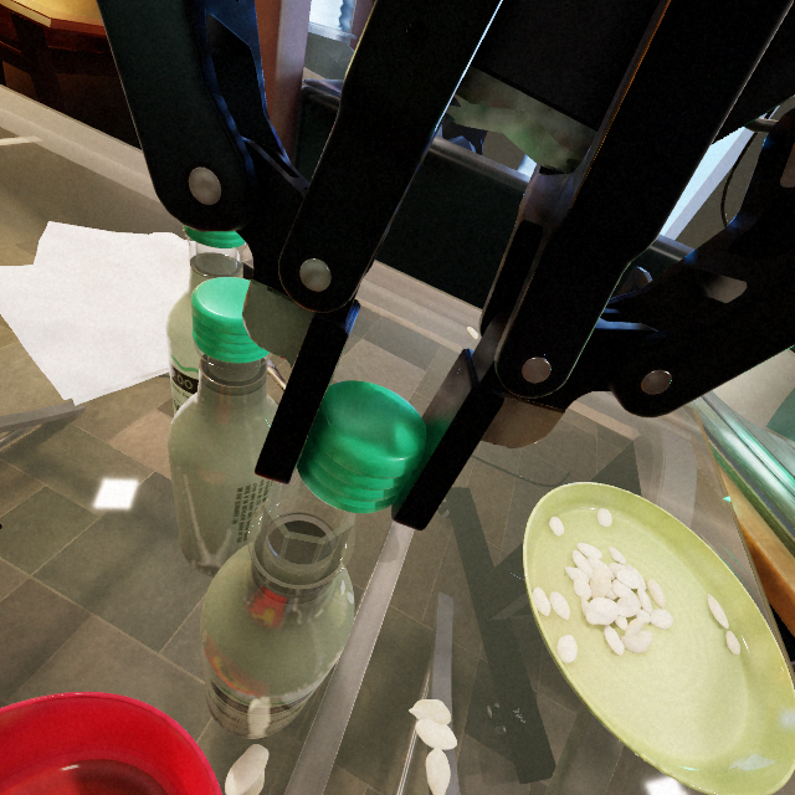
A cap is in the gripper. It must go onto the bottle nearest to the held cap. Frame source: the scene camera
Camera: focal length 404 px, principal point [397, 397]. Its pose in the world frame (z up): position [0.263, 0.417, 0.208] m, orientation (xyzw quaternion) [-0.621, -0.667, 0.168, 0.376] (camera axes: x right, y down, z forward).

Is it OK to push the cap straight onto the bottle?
Not yet. Tilt the cap's top 4.9 deg left and 8.5 deg to the near side, pivoting on its bottom. Shift the cap 5 mm left and 9 mm to the near side. Then guide it straight on.

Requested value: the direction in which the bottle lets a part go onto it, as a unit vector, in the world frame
[0.00, 0.00, -1.00]

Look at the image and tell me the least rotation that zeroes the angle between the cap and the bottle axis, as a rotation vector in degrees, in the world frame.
[7, 7, 0]

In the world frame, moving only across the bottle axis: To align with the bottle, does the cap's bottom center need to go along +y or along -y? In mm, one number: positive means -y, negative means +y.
+7

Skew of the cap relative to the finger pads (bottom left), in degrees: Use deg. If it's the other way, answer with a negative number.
+0.5
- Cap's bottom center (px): [350, 468]
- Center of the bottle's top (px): [313, 499]
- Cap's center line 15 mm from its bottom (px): [373, 422]
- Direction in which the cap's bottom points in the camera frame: [-0.39, 0.75, 0.53]
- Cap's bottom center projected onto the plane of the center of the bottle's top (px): [347, 475]
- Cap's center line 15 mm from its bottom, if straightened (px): [365, 426]
